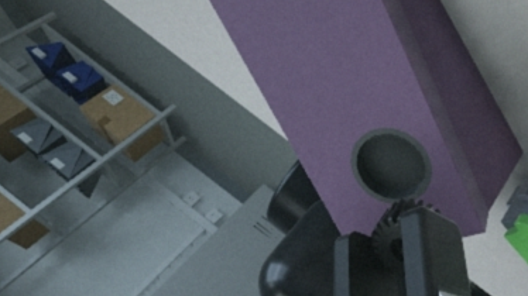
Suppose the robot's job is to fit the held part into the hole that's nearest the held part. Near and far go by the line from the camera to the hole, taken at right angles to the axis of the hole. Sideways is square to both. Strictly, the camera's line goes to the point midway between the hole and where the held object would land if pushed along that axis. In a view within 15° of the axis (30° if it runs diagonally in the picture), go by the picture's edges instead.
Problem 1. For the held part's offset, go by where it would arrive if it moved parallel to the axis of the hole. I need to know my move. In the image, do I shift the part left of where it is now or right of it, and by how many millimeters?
Left of it, 17 mm
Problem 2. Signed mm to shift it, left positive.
17 mm
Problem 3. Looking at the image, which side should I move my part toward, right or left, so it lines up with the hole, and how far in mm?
Left, 17 mm
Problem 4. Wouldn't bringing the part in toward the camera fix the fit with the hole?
Yes
